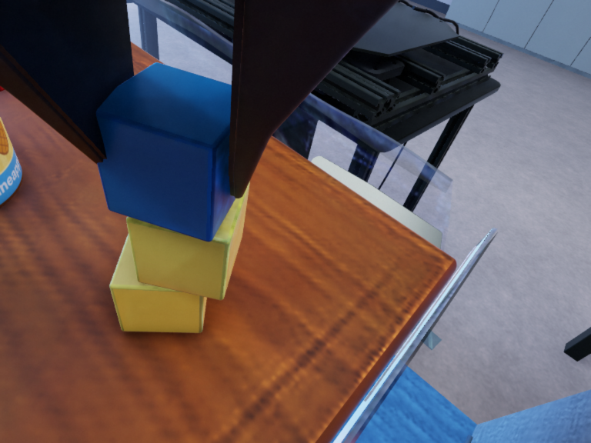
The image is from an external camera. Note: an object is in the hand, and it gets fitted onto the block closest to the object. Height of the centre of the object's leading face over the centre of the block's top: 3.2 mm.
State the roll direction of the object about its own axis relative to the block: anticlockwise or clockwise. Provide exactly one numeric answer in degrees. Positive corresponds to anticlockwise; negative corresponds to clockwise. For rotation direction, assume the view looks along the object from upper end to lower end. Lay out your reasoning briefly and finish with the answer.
Across its lower end, its midline runs from [138, 178] to [231, 208]
Matched to the block, that would run from [134, 183] to [233, 203]
So it's rolled about 8° clockwise
So: -8

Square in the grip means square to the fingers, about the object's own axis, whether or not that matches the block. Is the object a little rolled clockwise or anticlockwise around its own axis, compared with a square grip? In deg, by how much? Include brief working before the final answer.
Across its lower end, its midline runs from [138, 178] to [231, 208]
Square in the fingers, that would run from [133, 185] to [234, 201]
So it's rolled about 12° clockwise
So: 12 degrees clockwise

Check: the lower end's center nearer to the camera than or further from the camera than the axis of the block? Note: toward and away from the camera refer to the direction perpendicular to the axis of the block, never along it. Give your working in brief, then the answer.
Lower end at [184, 193], block at [194, 196]
Gap along the axis ≈ 3.2 mm
Pushed straight on, it lands at [184, 201]
Its miss has a component of 5.8 px nearer to the camera
Scale that way ≈ 2.23 px/mm
Offset = 5.8 / 2.23 = 2.6 mm
So: Nearer

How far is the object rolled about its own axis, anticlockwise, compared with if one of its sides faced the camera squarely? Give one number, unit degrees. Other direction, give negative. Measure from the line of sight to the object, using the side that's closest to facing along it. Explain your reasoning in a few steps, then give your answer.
Across its lower end, its midline runs from [138, 178] to [231, 208]
Square to the camera, that would run from [130, 194] to [234, 193]
So it's rolled about 27° clockwise
So: -27

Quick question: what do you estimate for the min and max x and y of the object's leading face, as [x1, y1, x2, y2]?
[106, 152, 248, 244]

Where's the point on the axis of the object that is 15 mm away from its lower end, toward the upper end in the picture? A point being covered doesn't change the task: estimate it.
[183, 150]

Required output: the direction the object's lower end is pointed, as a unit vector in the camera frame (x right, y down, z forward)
[-0.19, 0.70, 0.69]

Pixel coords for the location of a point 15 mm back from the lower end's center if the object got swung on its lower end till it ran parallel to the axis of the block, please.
[183, 149]
